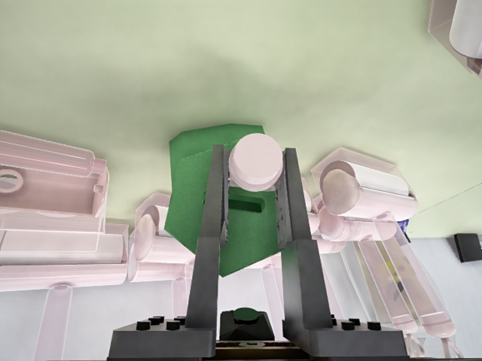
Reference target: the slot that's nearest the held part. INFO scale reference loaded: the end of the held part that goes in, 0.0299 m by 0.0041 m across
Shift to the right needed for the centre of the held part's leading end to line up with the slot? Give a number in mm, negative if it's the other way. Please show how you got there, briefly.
Leading end at (248, 186), slot at (233, 201)
Gap along the axis ≈ 2.8 mm
Pushed straight in, it lands at (247, 187)
Its miss has a component of 14.1 px to the right
Scale that way ≈ 1.88 px/mm
Offset = 14.1 / 1.88 = 7.5 mm
Final answer: -7.5
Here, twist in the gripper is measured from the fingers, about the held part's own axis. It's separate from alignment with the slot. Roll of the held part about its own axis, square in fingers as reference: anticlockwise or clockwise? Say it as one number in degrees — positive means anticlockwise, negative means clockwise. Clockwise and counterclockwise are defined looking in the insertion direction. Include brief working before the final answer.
Across its leading end, its midline runs from (225, 182) to (270, 189)
Square in the fingers, that would run from (225, 185) to (270, 186)
So it's rolled about 7° clockwise
Final answer: -7
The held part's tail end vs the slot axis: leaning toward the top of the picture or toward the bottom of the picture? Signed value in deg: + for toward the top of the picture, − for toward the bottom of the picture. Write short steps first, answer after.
Leading end at (248, 186)
30 mm back along its center line: (255, 164)
If it were straight, that would be at (254, 165)
The difference has a component of 1.2 px toward the top of the picture
At about 2.26 px/mm, that's 1.2 / 2.26 = 0.5 mm
Its tail end leans asin(0.5 / 30) = 1° that way, so its leading end points toward the bottom of the picture
Final answer: 1
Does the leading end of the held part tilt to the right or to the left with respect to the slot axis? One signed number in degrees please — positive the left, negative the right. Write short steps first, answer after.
Leading end at (248, 186)
30 mm back along its center line: (255, 164)
If it were straight, that would be at (254, 165)
The difference has a component of 0.6 px to the right
At about 2.41 px/mm, that's 0.6 / 2.41 = 0.2 mm
Its tail end leans asin(0.2 / 30) = 0° that way
Final answer: 0
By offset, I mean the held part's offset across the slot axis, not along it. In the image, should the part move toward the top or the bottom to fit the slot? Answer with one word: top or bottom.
bottom
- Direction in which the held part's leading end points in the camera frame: [-0.07, 0.32, 0.94]
